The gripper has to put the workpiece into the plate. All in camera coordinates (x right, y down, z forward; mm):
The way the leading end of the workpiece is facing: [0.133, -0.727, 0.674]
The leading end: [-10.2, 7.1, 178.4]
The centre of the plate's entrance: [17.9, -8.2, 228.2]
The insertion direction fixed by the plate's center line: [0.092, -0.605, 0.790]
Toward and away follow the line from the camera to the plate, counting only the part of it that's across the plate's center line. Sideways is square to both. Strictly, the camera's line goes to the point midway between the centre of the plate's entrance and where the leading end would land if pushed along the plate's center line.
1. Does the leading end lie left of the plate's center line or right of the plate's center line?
left

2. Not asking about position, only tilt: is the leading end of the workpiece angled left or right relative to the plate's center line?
right

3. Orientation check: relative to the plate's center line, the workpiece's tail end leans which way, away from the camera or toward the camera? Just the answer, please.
away

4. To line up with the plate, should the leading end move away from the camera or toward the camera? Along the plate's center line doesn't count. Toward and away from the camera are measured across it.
away
